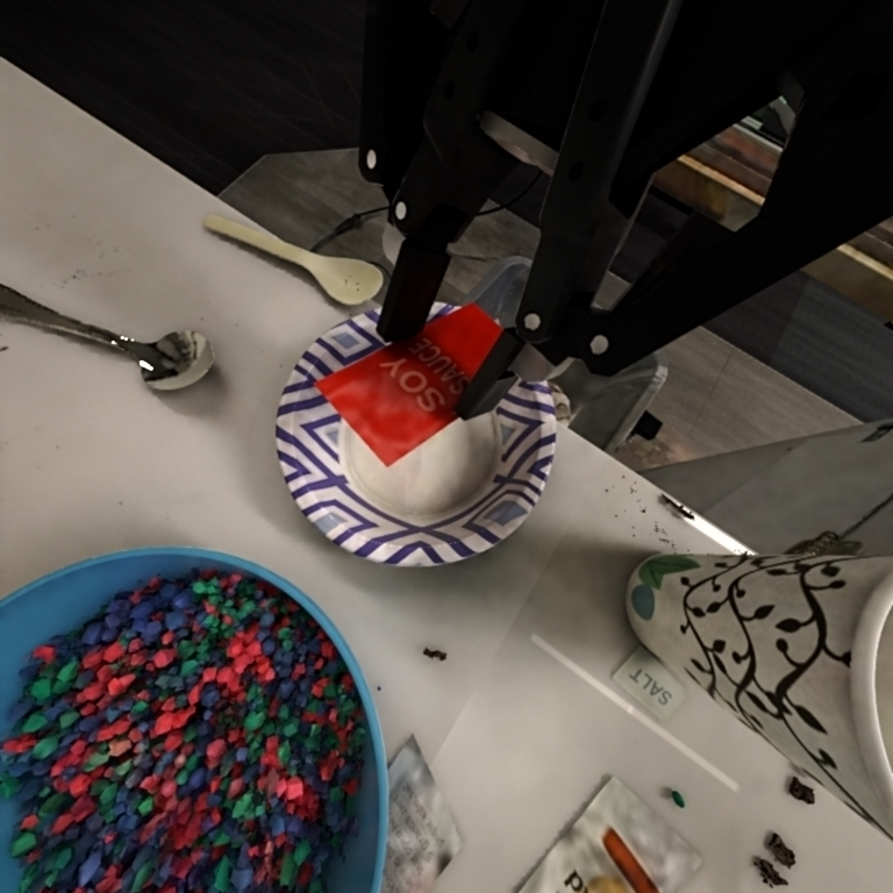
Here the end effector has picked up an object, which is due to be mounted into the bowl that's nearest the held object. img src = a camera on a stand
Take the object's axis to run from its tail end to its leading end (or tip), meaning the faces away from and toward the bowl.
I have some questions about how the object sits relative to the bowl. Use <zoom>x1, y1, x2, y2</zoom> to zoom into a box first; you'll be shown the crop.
<zoom>160, 80, 710, 630</zoom>
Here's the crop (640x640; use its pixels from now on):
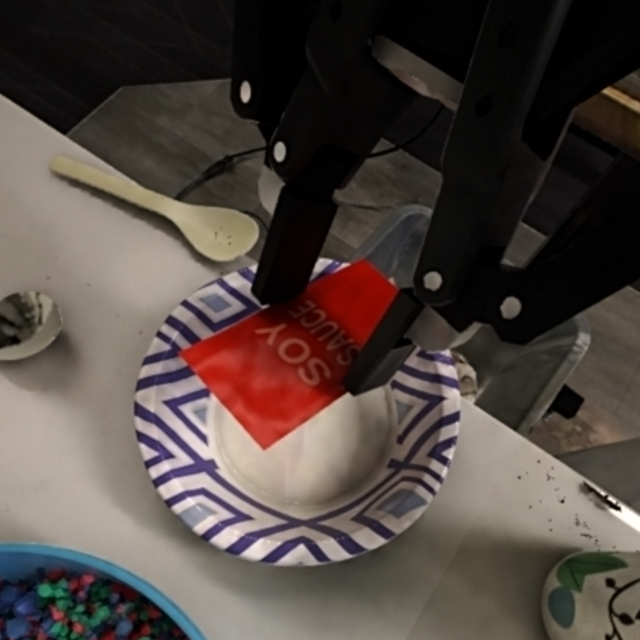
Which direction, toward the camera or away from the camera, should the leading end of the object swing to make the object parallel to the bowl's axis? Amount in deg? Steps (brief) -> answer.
Leading end at (318, 342)
10 mm back along its center line: (321, 324)
If it were straight, that would be at (319, 329)
The difference has a component of 5.4 px away from the camera
At about 2.63 px/mm, that's 5.4 / 2.63 = 2.1 mm
Its tail end leans asin(2.1 / 10) = 12° that way, so its leading end points toward the camera
Answer: Away, 12 deg
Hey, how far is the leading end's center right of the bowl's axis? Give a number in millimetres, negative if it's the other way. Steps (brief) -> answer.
Leading end at (318, 342), bowl at (303, 395)
Gap along the axis ≈ 34.2 mm
Pushed straight in, it lands at (318, 376)
Its miss has a component of 15.5 px right
Scale that way ≈ 2.17 px/mm
Offset = 15.5 / 2.17 = 7.1 mm
Answer: 7.1
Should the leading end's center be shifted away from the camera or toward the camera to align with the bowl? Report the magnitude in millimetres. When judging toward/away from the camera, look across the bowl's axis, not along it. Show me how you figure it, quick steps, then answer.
Leading end at (318, 342), bowl at (303, 395)
Gap along the axis ≈ 34.2 mm
Pushed straight in, it lands at (318, 376)
Its miss has a component of 19.1 px away from the camera
Scale that way ≈ 2.05 px/mm
Offset = 19.1 / 2.05 = 9.3 mm
Answer: Toward, 9.3 mm
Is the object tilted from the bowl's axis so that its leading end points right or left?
Left
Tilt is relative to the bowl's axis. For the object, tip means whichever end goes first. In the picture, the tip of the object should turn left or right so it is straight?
right
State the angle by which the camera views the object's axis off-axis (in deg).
39 deg
